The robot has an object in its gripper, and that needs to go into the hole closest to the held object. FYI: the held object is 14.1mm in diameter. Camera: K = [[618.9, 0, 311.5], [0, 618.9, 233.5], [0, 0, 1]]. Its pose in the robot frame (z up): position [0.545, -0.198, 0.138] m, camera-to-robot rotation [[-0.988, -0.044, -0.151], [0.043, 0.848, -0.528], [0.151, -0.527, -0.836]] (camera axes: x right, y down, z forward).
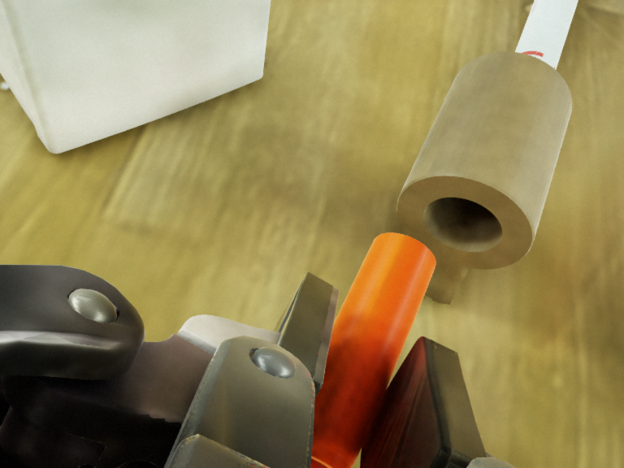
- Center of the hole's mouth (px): (461, 225)
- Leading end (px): (404, 253)
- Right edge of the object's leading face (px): (435, 265)
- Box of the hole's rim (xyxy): [423, 197, 502, 251]
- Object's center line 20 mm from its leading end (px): (369, 333)
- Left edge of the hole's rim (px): (424, 211)
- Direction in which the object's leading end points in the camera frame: [0.42, -0.77, 0.49]
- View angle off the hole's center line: 51°
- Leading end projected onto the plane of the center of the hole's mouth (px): (420, 216)
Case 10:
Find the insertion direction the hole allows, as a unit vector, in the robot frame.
[-0.45, -0.89, 0.00]
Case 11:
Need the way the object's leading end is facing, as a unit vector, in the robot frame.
[-0.45, -0.89, 0.06]
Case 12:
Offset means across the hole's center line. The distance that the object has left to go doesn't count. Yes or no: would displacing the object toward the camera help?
Yes
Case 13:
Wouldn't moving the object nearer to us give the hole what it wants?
Yes
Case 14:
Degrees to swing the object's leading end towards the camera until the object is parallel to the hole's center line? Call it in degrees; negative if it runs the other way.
-4
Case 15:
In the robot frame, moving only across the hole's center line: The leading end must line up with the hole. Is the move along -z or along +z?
+z
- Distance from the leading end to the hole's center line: 9.2 mm
